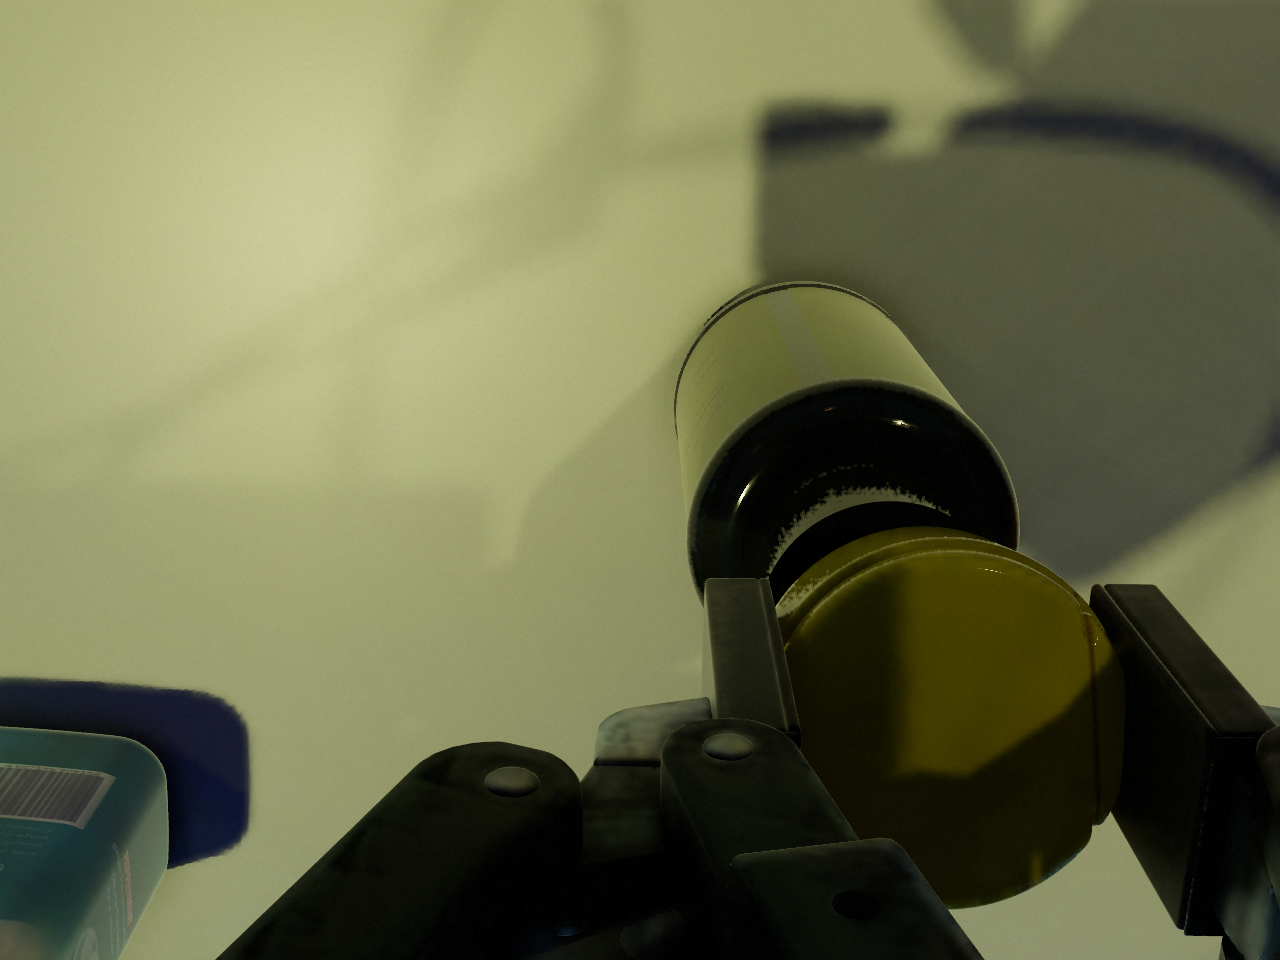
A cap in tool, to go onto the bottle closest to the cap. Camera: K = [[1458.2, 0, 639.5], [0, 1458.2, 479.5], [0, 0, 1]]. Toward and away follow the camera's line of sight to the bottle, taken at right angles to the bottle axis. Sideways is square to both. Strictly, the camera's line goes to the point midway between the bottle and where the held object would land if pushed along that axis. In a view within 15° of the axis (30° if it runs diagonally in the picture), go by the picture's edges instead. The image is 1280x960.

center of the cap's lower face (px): (918, 694)
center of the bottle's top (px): (882, 616)
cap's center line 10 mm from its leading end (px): (937, 718)
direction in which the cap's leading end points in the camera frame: [-0.02, -0.11, 0.99]
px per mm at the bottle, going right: 7.6
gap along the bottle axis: 23.2 mm
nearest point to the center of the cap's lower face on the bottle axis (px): (914, 697)
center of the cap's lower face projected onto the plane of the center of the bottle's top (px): (885, 613)
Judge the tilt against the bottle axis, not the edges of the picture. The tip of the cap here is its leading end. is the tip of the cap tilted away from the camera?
yes
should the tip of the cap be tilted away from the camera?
no
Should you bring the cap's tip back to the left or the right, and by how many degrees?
The right, 5.3°
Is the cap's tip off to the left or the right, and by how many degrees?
The left, 5.3°
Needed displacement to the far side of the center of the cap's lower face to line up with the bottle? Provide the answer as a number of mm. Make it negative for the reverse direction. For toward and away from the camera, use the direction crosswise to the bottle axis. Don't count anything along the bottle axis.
0.2
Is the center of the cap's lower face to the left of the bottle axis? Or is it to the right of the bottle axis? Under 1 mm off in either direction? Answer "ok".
ok
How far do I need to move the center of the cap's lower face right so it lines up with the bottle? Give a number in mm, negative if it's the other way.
-0.5
